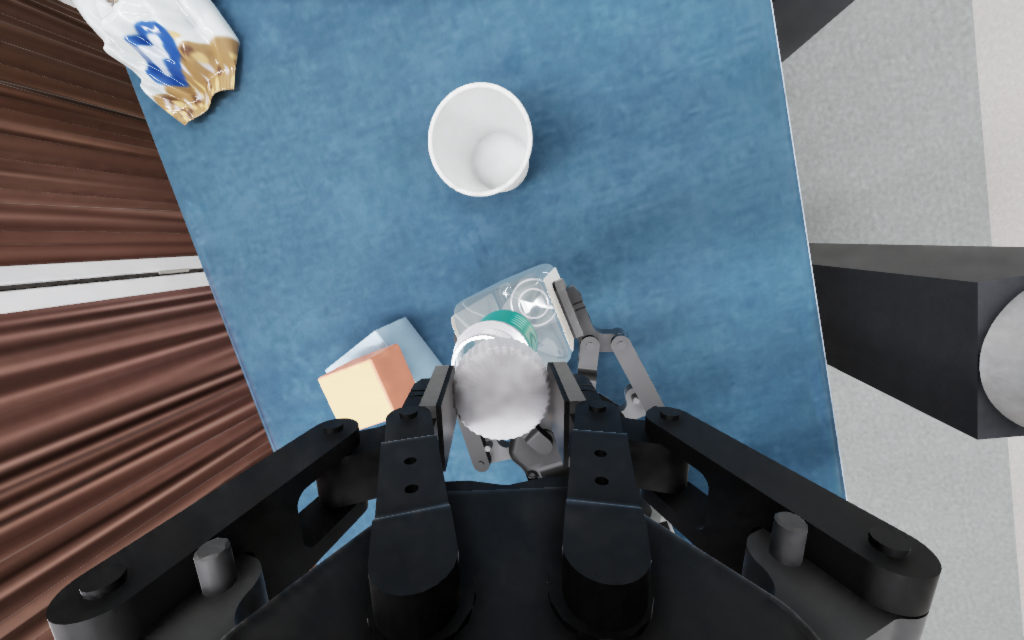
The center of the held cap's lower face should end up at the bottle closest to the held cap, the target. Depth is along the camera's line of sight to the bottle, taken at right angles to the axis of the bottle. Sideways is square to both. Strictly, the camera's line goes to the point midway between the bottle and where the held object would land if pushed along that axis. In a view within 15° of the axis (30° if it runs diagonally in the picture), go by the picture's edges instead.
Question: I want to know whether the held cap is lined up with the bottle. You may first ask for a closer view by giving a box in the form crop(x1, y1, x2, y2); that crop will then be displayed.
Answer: crop(430, 310, 620, 500)
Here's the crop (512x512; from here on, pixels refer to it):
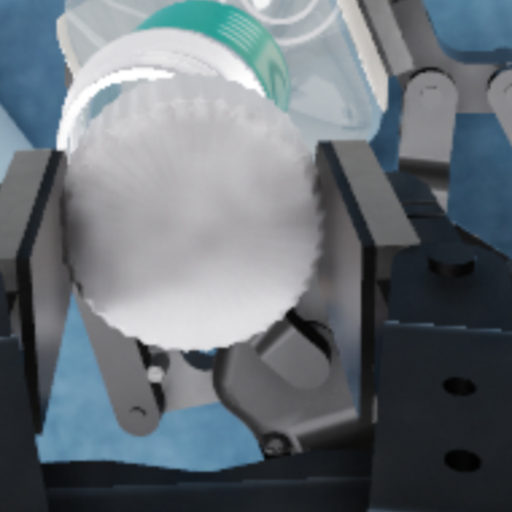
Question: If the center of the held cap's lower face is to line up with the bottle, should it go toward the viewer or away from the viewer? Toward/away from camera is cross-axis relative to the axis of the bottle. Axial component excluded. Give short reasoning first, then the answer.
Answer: Leading end at (191, 193), bottle at (147, 161)
Gap along the axis ≈ 14.6 mm
Pushed straight on, it lands at (208, 162)
Its miss has a component of 31.2 px toward the viewer
Scale that way ≈ 5.89 px/mm
Offset = 31.2 / 5.89 = 5.3 mm
So: away
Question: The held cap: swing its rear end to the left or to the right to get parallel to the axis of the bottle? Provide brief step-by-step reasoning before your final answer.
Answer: Leading end at (191, 193)
10 mm back along its center line: (192, 219)
If it were straight, that would be at (178, 218)
The difference has a component of 12.3 px to the right
At about 7.33 px/mm, that's 12.3 / 7.33 = 1.7 mm
Its rear end leans asin(1.7 / 10) = 10° that way, so its leading end points to the left
So: left
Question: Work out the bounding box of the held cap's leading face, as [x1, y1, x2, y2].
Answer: [65, 71, 317, 310]
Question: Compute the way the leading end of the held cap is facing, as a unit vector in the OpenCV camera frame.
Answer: [-0.03, -0.20, 0.98]
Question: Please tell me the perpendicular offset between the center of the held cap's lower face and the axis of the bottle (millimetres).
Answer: 9.9 mm
